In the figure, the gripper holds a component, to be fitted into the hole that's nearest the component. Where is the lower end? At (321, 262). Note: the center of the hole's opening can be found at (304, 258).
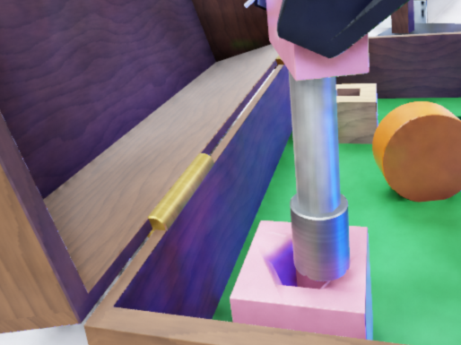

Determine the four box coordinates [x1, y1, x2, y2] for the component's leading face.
[293, 244, 350, 282]

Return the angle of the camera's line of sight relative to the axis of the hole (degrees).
52

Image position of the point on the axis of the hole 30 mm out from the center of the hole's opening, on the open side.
(292, 129)

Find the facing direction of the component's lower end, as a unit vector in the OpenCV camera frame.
[0.08, 0.97, 0.24]

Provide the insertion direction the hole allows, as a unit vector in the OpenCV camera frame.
[0.11, 0.97, 0.23]

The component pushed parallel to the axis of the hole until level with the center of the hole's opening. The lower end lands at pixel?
(322, 270)

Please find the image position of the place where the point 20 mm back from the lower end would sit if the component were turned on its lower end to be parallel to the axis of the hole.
(314, 173)

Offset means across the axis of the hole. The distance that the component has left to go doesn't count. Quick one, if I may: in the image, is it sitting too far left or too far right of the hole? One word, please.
right

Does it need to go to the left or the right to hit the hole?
left

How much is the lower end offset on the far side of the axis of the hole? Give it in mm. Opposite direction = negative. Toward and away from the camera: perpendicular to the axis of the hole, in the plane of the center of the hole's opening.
-3.8

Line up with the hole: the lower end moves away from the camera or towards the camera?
Away

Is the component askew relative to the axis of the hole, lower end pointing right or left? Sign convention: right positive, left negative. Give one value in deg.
-1
